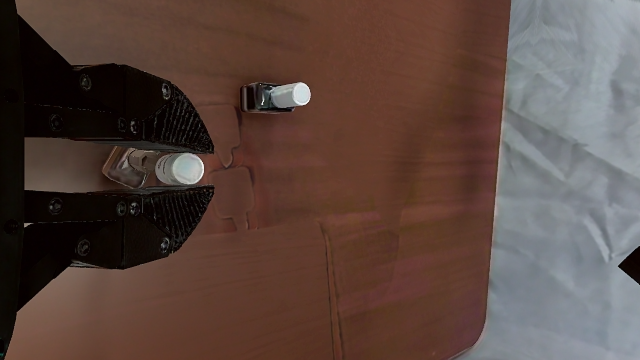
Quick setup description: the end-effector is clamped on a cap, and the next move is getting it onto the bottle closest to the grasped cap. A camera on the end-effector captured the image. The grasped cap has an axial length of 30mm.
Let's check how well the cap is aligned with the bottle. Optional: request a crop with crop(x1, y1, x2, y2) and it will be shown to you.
crop(110, 130, 210, 230)
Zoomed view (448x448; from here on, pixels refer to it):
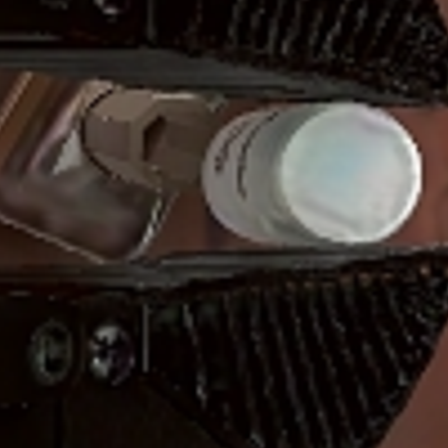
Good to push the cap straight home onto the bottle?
No. Swing the cap's back end 5 deg toward the bottom of the picture, pivoting on its leading end. Move the cap 7.5 mm left and 3.4 mm toward the top of the picture. Then slide it straight on.
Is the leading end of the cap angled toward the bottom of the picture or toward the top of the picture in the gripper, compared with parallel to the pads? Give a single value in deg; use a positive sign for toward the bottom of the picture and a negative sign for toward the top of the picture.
0
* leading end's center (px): (273, 176)
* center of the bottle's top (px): (179, 144)
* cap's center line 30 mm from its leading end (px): (351, 175)
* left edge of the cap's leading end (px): (202, 180)
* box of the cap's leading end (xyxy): [202, 109, 341, 243]
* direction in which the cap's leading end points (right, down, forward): [-0.60, -0.02, 0.80]
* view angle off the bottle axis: 13 deg
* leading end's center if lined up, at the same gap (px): (206, 151)
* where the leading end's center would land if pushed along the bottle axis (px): (244, 168)
